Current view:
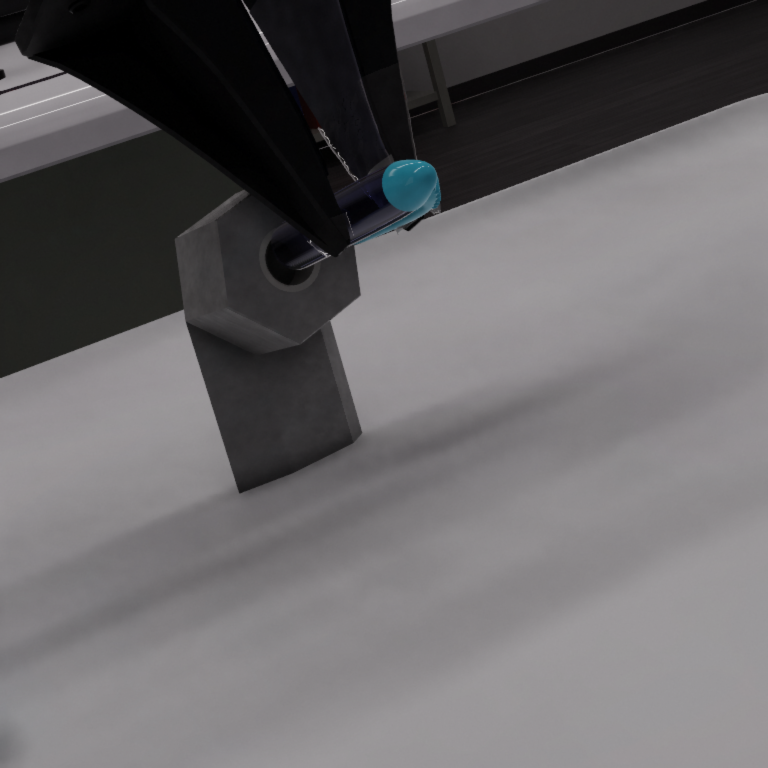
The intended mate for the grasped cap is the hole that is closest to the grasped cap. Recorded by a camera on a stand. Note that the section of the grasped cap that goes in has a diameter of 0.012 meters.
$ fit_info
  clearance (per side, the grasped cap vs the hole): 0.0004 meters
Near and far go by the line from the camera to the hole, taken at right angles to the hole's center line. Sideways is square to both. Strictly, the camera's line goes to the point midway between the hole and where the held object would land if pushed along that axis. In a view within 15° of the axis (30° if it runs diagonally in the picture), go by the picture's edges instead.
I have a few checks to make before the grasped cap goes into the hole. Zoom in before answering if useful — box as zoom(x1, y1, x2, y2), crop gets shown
zoom(230, 130, 400, 300)
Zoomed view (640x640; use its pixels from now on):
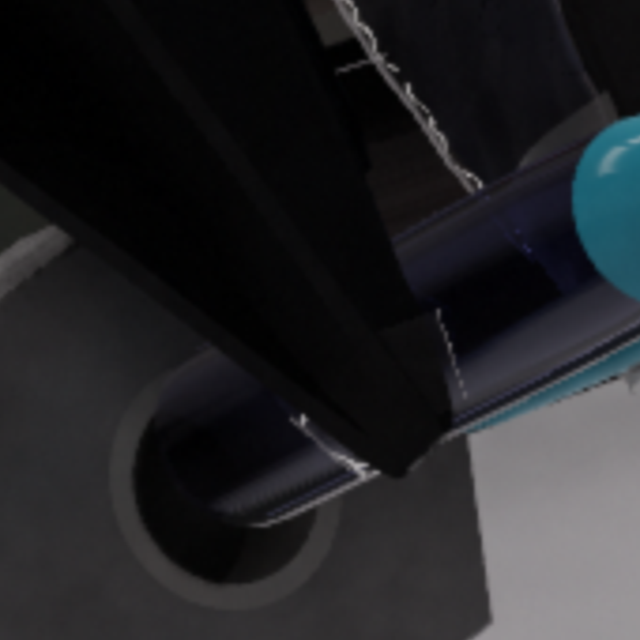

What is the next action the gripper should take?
Tilt the grasped cap's rear end 3° toward the bottom of the picture, pivoting on its leading end. Move the grasped cap 3 mm toward the bottom of the picture. Then slide it straight in.
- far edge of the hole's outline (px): x=312, y=452
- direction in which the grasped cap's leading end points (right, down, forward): [-0.45, 0.14, 0.88]
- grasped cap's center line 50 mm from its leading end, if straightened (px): x=617, y=291
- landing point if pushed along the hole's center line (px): x=215, y=444
